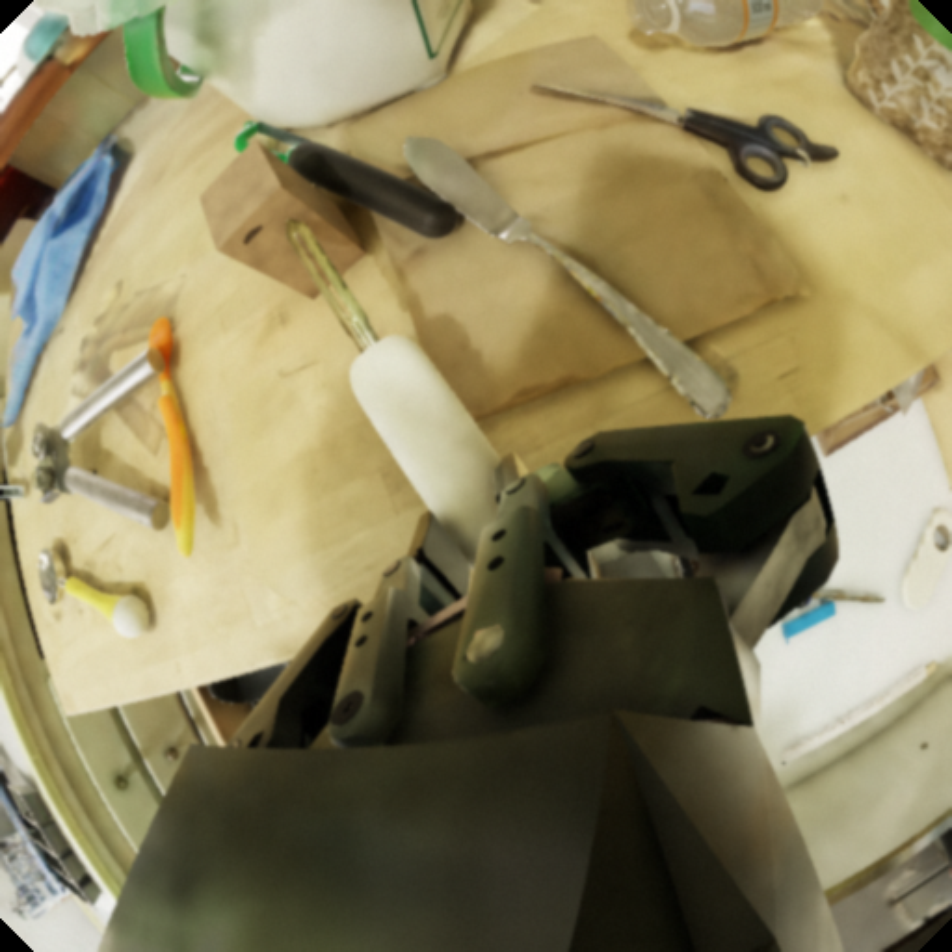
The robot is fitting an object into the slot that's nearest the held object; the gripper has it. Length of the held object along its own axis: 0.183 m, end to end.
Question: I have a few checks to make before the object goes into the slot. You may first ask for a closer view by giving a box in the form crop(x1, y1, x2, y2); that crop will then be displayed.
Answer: crop(220, 140, 410, 330)
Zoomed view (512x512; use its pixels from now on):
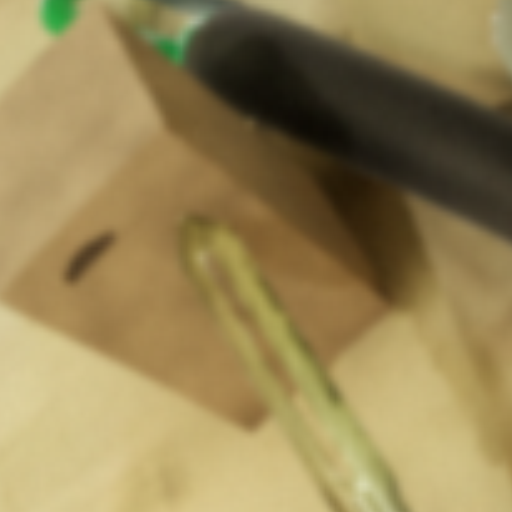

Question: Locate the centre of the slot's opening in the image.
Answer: (86, 256)

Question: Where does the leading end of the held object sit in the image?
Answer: (181, 216)

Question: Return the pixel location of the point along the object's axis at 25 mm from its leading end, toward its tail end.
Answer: (254, 328)

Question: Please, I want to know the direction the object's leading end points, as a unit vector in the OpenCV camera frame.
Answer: [-0.56, -0.83, -0.05]

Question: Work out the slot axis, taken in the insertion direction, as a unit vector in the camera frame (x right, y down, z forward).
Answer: [-0.51, -0.84, 0.15]

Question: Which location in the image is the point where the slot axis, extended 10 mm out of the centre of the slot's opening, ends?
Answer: (103, 294)

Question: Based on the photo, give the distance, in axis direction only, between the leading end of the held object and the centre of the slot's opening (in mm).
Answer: 4

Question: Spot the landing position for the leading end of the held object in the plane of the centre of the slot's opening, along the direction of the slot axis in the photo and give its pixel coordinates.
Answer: (175, 204)

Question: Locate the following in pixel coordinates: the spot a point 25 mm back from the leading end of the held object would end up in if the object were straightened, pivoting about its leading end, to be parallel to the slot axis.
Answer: (234, 316)

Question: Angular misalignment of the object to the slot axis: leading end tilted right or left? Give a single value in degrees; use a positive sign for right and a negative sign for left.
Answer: -4.5

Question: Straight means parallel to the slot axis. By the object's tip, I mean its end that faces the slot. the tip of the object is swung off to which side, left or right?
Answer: left

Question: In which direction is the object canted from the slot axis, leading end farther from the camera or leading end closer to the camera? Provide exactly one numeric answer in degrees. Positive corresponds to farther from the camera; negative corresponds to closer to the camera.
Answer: -11.2

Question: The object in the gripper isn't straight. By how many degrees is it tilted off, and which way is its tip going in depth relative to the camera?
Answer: 11.2°, tip toward the camera
